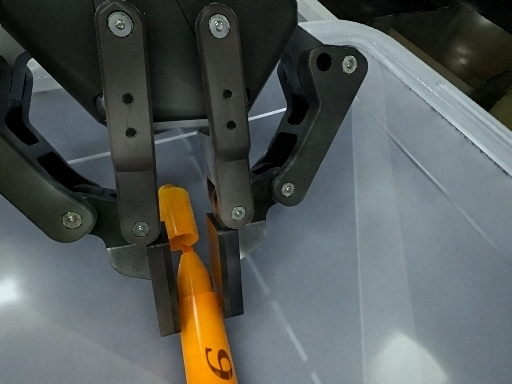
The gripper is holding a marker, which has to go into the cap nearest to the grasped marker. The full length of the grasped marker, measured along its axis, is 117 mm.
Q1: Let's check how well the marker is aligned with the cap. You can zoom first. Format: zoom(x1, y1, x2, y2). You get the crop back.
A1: zoom(140, 230, 240, 330)
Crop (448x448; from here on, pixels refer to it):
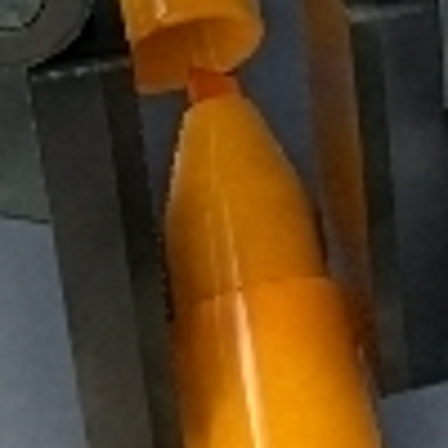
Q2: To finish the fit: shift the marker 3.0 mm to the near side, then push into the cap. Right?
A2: No. Tilt the marker's back end 5 degrees right and 2 degrees to the far side, pivoting on its leading end. Then make that move, and push it straight in.
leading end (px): [204, 67]
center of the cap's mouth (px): [186, 53]
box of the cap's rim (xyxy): [117, 16, 252, 87]
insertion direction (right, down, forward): [-0.36, -0.79, 0.50]
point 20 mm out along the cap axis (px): [237, 237]
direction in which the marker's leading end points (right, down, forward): [-0.29, -0.78, 0.55]
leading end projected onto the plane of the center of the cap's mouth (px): [202, 61]
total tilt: 5 degrees
